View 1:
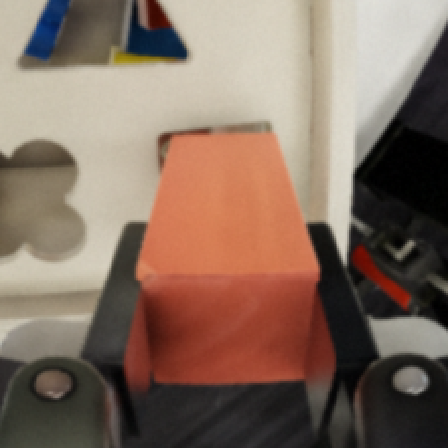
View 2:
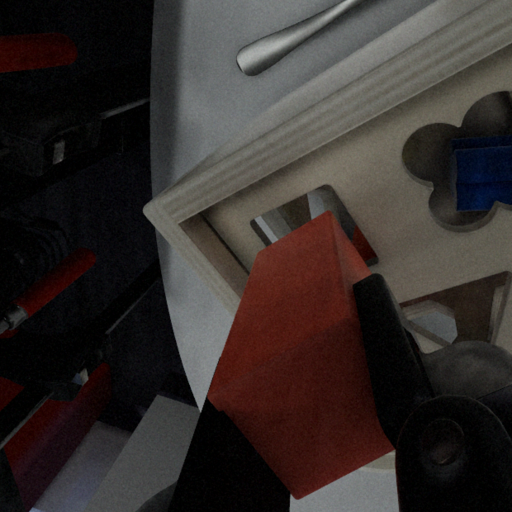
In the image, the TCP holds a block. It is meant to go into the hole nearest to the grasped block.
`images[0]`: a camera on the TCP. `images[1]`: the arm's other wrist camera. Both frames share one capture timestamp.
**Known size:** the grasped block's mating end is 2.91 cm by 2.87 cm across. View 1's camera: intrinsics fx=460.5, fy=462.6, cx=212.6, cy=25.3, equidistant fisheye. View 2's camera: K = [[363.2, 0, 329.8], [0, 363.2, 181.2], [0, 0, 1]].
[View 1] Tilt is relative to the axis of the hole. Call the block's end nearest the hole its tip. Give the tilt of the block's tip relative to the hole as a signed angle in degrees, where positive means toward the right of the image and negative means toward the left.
+17.1°

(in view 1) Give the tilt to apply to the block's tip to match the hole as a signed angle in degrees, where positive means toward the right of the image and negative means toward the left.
-17.1°

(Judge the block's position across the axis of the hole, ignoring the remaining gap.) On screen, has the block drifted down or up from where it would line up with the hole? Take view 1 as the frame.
Up

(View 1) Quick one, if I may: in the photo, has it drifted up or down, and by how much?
Up, 4.1 mm

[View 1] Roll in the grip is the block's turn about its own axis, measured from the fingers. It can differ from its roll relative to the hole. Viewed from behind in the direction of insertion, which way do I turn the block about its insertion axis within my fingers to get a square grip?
Clockwise

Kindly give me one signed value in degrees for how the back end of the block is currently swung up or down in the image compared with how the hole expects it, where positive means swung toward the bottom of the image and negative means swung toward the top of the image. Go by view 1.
+5.1°
